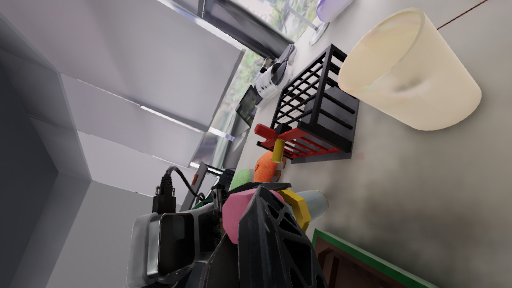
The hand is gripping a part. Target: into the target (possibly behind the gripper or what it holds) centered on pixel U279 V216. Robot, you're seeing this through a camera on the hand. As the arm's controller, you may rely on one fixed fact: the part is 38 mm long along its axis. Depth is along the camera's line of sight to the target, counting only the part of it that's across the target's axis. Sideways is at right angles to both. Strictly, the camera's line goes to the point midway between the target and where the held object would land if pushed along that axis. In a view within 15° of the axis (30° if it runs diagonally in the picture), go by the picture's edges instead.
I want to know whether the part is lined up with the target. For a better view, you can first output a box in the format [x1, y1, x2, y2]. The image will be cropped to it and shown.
[220, 160, 320, 260]
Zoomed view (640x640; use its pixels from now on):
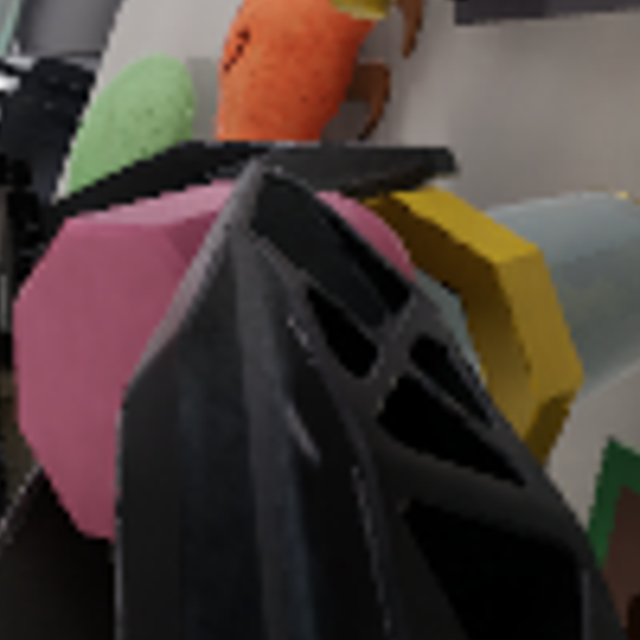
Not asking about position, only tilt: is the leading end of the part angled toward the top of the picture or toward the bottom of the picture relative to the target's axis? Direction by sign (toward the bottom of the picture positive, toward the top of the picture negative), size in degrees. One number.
-5
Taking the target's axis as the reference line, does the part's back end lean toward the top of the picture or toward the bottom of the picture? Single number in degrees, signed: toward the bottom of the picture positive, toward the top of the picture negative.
5
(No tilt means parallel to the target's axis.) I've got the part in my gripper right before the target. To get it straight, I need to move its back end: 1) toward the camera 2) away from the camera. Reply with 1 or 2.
1
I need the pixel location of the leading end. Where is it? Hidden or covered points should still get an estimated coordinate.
(346, 285)
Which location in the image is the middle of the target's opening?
(382, 362)
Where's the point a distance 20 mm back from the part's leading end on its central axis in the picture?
(239, 331)
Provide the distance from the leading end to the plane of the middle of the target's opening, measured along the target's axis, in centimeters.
0.55
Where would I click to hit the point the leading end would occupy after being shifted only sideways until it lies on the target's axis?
(358, 371)
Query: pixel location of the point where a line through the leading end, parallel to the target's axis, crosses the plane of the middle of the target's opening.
(370, 279)
